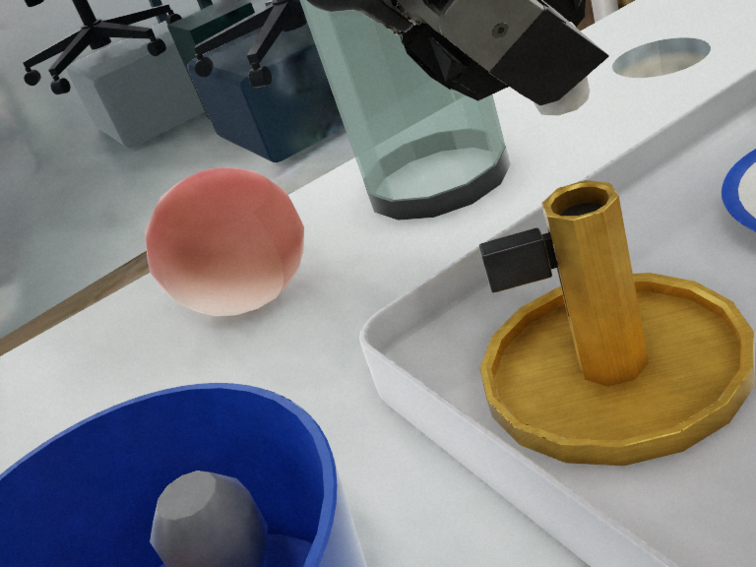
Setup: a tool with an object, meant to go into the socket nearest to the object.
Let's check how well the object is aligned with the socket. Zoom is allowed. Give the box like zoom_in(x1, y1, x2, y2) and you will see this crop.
zoom_in(500, 60, 690, 250)
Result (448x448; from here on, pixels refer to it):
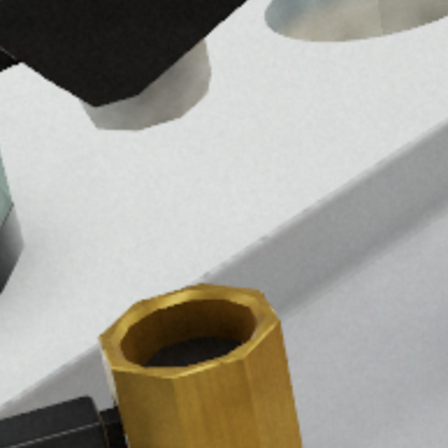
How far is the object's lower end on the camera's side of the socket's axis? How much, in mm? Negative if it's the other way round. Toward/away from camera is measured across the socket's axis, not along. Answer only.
+2.1
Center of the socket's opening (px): (186, 327)
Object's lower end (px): (147, 105)
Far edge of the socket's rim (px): (180, 294)
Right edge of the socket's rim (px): (259, 311)
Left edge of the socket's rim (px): (115, 343)
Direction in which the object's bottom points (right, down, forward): [0.30, 0.80, 0.52]
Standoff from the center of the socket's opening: 33.8 mm
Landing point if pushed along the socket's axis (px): (193, 334)
